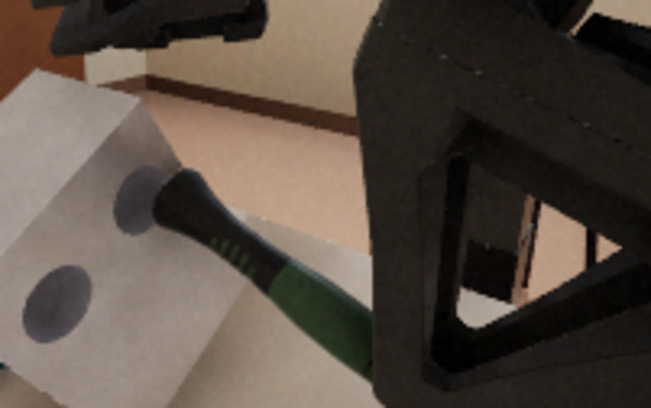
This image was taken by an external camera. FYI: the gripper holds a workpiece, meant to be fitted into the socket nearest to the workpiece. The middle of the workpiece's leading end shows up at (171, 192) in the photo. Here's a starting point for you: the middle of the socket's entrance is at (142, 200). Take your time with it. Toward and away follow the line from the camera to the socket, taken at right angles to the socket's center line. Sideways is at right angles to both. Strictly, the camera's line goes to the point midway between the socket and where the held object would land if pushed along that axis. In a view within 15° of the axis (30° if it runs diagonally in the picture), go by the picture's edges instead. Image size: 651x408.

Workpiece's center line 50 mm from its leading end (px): (327, 313)
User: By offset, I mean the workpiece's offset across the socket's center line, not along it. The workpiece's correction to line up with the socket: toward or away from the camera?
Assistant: Toward
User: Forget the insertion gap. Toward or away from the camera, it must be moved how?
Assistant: Toward the camera
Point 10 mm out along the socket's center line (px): (168, 212)
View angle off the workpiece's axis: 63 deg
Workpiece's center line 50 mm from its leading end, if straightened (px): (334, 261)
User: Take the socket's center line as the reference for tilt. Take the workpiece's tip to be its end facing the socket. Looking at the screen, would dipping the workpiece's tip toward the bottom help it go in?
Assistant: Yes
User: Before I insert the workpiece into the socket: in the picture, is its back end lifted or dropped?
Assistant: Dropped
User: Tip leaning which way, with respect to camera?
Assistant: Toward the camera.
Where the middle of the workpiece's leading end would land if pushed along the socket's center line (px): (162, 189)
